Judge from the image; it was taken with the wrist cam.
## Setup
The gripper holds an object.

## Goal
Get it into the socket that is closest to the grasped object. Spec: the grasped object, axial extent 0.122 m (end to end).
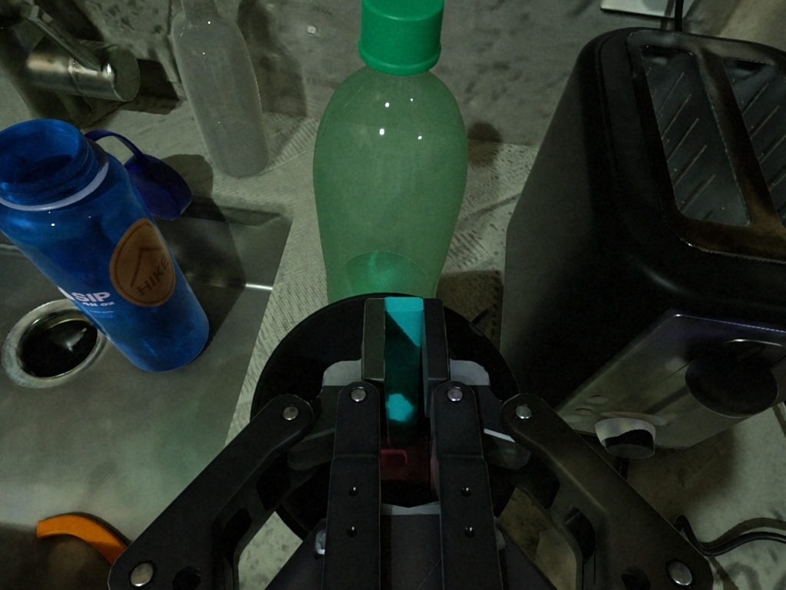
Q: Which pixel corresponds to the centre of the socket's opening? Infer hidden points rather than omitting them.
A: (391, 458)
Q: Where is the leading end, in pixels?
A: (402, 440)
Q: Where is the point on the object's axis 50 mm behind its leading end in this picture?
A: (402, 398)
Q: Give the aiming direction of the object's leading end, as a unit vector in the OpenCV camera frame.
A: [0.01, 0.63, 0.78]
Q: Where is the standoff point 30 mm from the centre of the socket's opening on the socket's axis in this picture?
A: (393, 445)
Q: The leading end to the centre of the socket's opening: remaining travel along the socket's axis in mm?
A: Hard to tell from nearly end-on: roughly 23 to 54 mm. A look from the side would settle it.
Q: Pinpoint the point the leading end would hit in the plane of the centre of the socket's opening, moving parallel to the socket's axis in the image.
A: (399, 453)
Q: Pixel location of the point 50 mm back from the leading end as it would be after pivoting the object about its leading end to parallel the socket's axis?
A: (408, 411)
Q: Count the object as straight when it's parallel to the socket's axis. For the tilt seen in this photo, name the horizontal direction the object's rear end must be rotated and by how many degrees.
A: Right, 3°
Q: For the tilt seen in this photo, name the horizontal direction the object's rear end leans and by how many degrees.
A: Left, 3°
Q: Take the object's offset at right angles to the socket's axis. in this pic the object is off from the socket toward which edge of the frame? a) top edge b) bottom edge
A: a
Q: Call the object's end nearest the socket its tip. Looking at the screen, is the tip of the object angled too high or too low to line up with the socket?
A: Too low
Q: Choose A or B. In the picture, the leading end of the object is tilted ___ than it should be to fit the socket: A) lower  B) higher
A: A
